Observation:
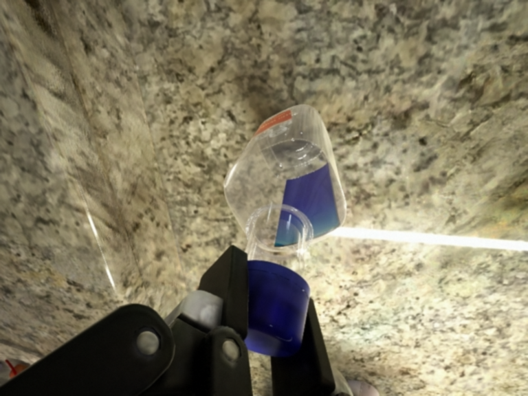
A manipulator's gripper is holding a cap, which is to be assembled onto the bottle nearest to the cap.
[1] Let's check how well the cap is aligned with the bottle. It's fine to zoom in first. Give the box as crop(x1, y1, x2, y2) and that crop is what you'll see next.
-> crop(200, 190, 370, 360)
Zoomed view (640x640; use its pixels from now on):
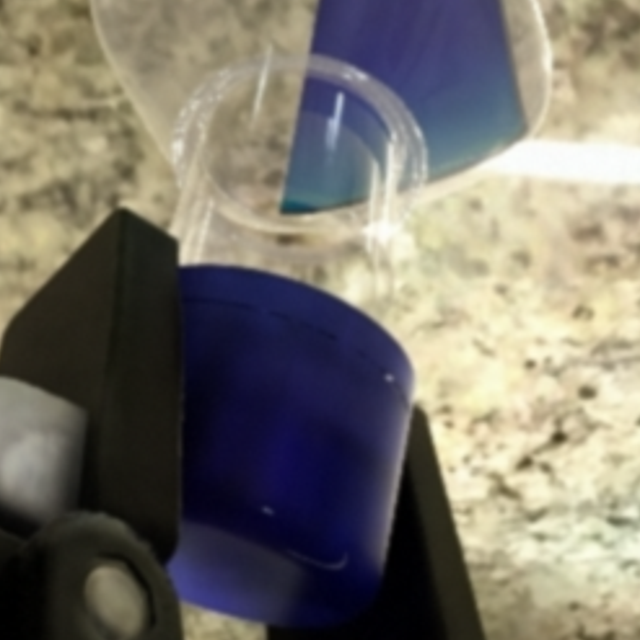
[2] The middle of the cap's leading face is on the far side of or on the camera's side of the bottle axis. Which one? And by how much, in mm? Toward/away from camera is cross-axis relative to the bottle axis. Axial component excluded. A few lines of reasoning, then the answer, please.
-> Leading end at [266, 348], bottle at [276, 277]
Gap along the axis ≈ 6.6 mm
Pushed straight on, it lands at [274, 303]
Its miss has a component of 25.6 px away from the camera
Scale that way ≈ 6.79 px/mm
Offset = 25.6 / 6.79 = 3.8 mm
So: far side, 3.8 mm
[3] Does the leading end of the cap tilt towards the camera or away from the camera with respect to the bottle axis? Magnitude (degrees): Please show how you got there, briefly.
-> Leading end at [266, 348]
20 mm back along its center line: [211, 547]
If it were straight, that would be at [236, 521]
The difference has a component of 40.4 px away from the camera
At about 6.96 px/mm, that's 40.4 / 6.96 = 5.8 mm
Its back end leans asin(5.8 / 20) = 17° that way, so its leading end points towards the camera
So: towards, 17 degrees
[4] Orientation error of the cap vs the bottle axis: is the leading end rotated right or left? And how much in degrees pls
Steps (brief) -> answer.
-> Leading end at [266, 348]
20 mm back along its center line: [211, 547]
If it were straight, that would be at [236, 521]
The difference has a component of 21.1 px left
At about 11.31 px/mm, that's 21.1 / 11.31 = 1.9 mm
Its back end leans asin(1.9 / 20) = 5° that way, so its leading end points right
So: right, 5 degrees
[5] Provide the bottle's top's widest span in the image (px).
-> 235 px
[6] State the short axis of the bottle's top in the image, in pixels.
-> 175 px
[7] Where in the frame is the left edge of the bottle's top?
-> [161, 255]
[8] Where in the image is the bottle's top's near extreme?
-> [292, 185]
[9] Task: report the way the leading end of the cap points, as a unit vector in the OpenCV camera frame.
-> [0.27, -0.69, 0.68]
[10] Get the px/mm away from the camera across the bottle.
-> 6.9
